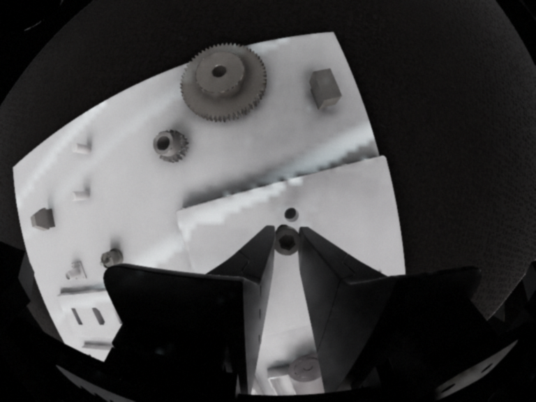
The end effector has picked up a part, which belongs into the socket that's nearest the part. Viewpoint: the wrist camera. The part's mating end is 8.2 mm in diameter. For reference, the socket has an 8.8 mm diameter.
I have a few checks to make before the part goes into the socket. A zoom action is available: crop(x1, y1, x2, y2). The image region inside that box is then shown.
crop(230, 170, 330, 270)
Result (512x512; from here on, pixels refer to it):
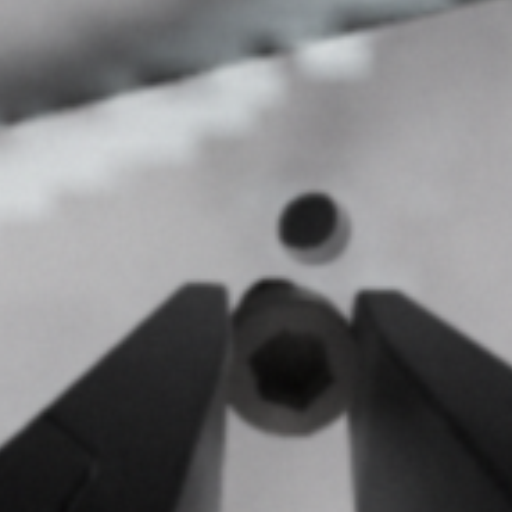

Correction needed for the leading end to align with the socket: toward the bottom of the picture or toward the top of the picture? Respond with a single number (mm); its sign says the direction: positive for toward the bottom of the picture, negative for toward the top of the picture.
-7.9

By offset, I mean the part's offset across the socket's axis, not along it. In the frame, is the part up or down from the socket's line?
It's down from the line in the frame.

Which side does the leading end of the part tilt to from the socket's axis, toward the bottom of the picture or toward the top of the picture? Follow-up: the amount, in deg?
Down, 0.6°
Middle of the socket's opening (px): [314, 228]
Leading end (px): [273, 313]
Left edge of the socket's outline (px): [278, 228]
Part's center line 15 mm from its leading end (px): [281, 340]
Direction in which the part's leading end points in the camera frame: [0.01, -0.04, 1.00]

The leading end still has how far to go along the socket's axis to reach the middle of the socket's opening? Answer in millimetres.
Hard to tell from nearly end-on: probably 13 to 28 mm. A look from the side would settle it.
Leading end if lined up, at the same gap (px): [328, 243]
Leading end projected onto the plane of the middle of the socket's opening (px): [264, 291]
